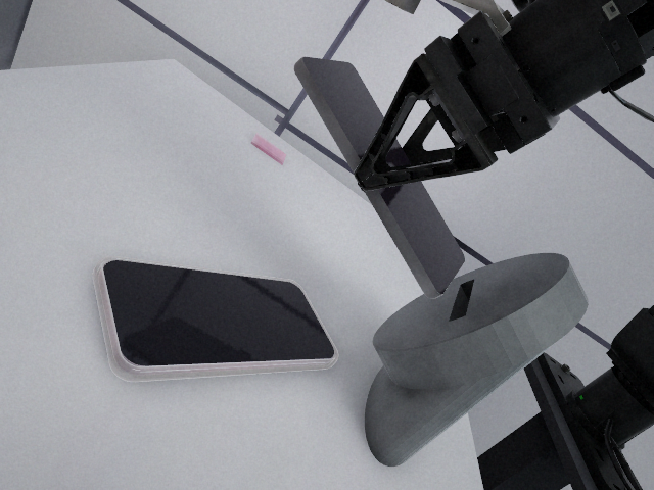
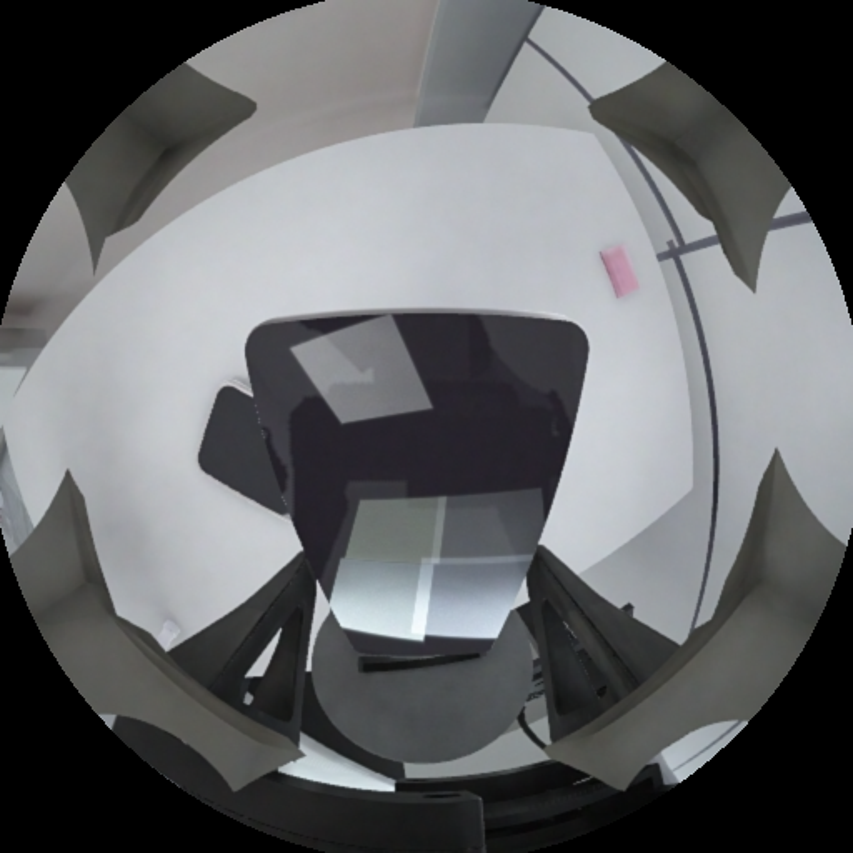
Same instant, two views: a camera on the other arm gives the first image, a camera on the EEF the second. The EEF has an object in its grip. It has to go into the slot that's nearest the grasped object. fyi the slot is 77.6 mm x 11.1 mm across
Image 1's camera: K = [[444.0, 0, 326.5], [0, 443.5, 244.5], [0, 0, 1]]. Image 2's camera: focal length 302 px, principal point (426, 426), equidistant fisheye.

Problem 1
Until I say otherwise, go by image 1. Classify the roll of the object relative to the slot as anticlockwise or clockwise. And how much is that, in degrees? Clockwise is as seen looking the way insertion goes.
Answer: 8 deg clockwise

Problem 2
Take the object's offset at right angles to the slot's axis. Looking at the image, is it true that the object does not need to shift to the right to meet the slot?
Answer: No

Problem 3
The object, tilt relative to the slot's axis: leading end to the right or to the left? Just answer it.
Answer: Right

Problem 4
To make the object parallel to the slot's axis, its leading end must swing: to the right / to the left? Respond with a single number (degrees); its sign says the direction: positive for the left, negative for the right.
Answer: 3

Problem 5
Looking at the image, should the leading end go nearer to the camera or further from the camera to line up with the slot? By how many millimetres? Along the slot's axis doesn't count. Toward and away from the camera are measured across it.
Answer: 1 mm nearer

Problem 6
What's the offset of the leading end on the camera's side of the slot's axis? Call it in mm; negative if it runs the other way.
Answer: -1

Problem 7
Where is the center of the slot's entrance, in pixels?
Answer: (462, 298)

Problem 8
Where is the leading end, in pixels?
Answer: (450, 279)

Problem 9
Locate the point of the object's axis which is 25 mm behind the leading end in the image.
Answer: (431, 247)

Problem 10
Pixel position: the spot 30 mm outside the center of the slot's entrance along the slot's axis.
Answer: (442, 258)

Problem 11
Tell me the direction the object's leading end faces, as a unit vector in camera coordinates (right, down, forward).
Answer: [0.51, 0.86, 0.01]

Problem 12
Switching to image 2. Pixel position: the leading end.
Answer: (423, 649)

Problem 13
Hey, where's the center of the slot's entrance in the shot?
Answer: (422, 659)

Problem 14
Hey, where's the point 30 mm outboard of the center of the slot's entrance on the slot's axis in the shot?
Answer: (423, 645)

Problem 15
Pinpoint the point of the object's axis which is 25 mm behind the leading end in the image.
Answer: (422, 634)

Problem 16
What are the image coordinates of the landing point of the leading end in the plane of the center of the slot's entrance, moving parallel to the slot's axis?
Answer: (422, 655)

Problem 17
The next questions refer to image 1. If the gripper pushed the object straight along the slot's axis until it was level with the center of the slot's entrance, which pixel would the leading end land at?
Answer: (459, 299)
